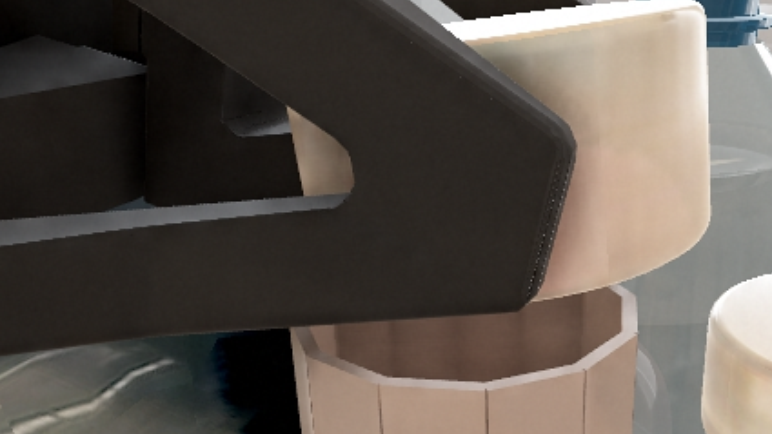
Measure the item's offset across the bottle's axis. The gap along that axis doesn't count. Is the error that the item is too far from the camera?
Yes
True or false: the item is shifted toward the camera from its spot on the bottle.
False
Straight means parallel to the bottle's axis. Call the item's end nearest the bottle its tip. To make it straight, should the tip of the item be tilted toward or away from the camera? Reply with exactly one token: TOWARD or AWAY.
AWAY
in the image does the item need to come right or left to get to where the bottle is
left
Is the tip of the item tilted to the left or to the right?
The tip is tilted to the right.
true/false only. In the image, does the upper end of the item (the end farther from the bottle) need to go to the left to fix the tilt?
false
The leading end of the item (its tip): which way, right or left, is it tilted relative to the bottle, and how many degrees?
Right, 6°
